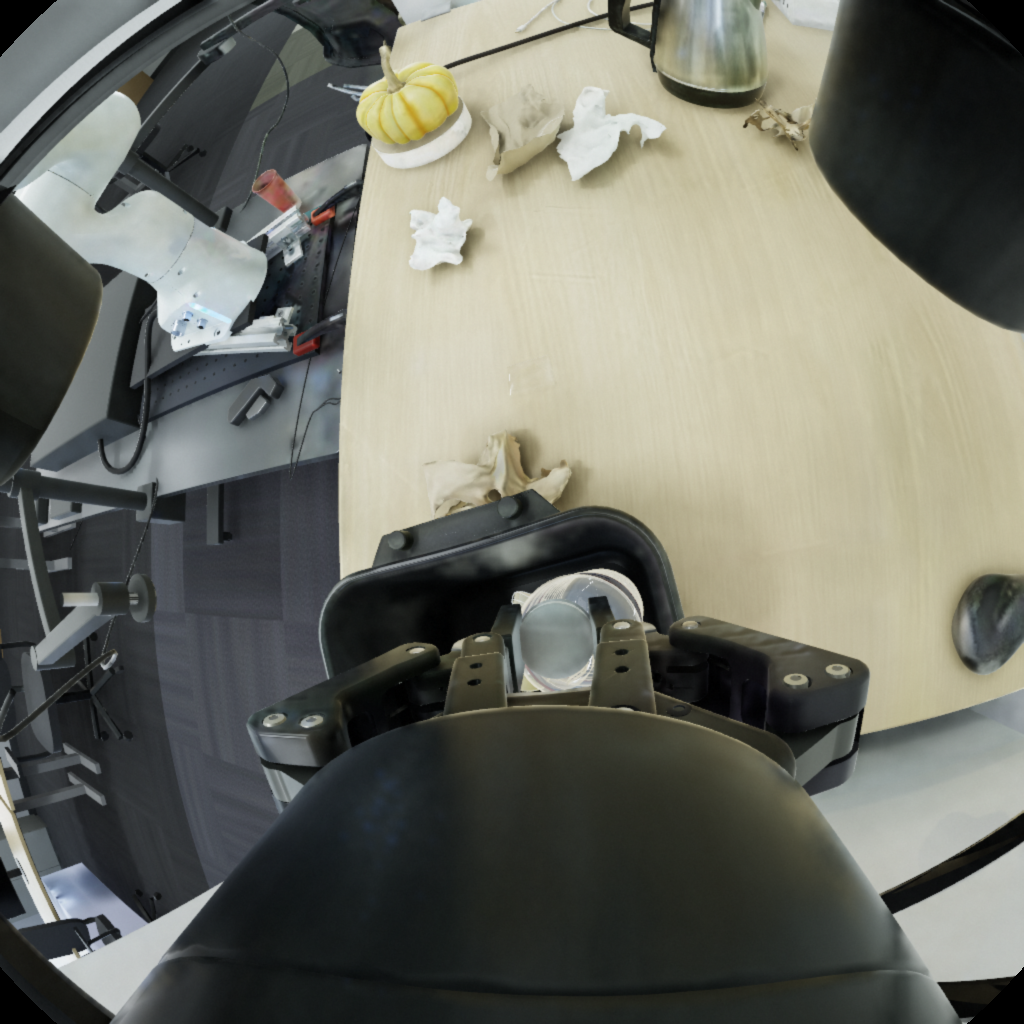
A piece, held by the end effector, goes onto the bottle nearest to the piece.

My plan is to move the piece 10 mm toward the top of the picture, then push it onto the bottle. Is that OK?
No. That move goes the wrong way. Swing the piece's rear end 9° to the left and 3° toward the bottom of the picture, pivoting on its leading end. Shift the piece 10 mm toward the bottom of the picture. Then push it straight on.
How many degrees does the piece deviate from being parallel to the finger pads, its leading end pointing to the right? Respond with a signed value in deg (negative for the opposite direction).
0
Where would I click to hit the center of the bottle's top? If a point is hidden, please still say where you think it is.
(560, 659)
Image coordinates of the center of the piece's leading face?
(556, 637)
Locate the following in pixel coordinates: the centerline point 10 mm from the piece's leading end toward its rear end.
(556, 641)
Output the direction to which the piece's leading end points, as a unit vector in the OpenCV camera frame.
[0.12, 0.15, 0.98]
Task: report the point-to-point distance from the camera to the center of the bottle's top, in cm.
18.8 cm
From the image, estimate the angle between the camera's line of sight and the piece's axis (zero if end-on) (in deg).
7
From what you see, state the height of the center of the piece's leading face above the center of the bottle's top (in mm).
10
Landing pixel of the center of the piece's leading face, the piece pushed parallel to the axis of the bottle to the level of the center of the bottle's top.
(561, 633)
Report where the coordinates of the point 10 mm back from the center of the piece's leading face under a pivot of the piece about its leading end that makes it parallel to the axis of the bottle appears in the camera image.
(551, 642)
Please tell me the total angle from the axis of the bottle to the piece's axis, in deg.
9
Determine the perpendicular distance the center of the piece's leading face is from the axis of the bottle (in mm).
10
